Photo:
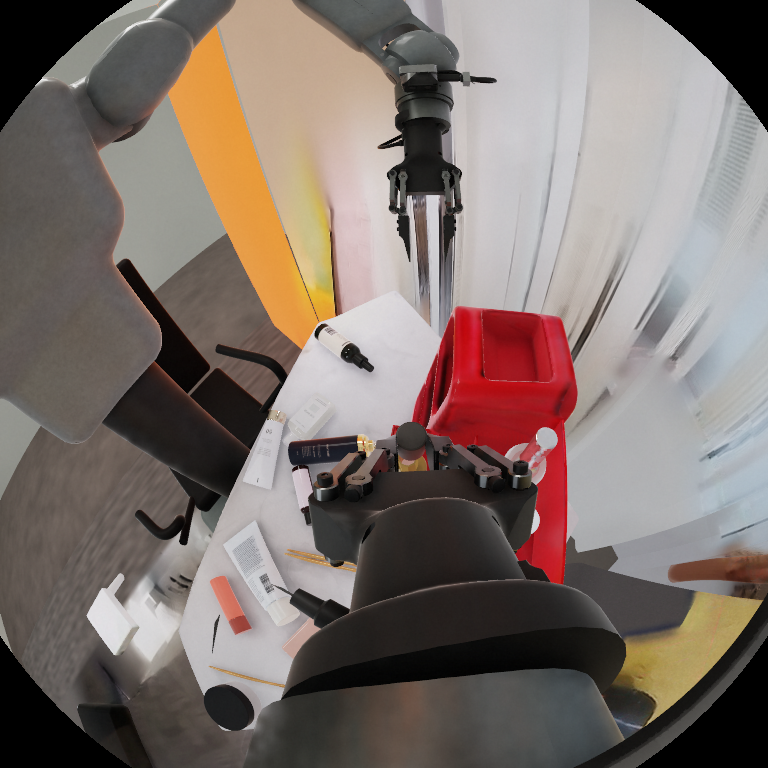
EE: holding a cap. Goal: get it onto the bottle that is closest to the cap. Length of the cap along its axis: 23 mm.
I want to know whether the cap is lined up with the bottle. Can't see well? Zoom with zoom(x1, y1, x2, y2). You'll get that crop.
zoom(340, 400, 440, 500)
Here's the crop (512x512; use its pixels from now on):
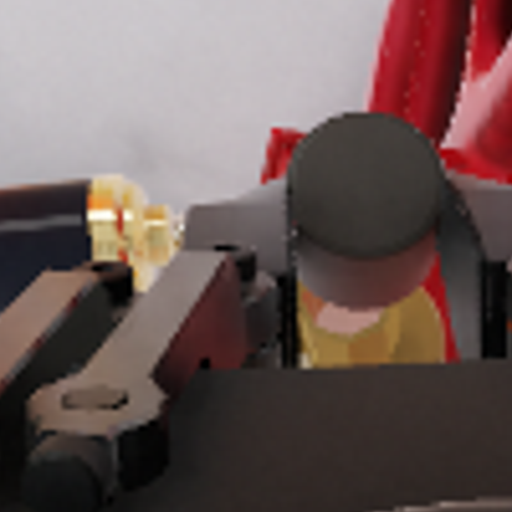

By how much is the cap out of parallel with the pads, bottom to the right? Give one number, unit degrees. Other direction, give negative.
0

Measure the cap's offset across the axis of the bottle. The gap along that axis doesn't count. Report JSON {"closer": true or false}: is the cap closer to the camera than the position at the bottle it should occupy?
{"closer": true}

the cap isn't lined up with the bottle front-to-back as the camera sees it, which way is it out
forward, toward the camera

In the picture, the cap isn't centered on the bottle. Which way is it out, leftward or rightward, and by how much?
Rightward, 3.8 mm

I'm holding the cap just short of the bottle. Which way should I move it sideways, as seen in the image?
Left.

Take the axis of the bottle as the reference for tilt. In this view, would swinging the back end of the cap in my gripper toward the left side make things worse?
No

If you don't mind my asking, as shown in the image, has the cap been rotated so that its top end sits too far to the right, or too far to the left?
Its top end sits 4° too far to the right.
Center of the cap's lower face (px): [361, 242]
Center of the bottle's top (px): [345, 295]
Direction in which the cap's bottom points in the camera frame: [0.05, 0.53, 0.84]
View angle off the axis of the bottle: 20 degrees

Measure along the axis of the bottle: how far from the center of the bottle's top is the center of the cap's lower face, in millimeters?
Hard to tell at this size: roughly 21 to 50 mm. A closer look would settle it.
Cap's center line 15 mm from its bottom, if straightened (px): [356, 202]
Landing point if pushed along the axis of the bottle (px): [372, 321]
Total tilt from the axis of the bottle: 4 degrees
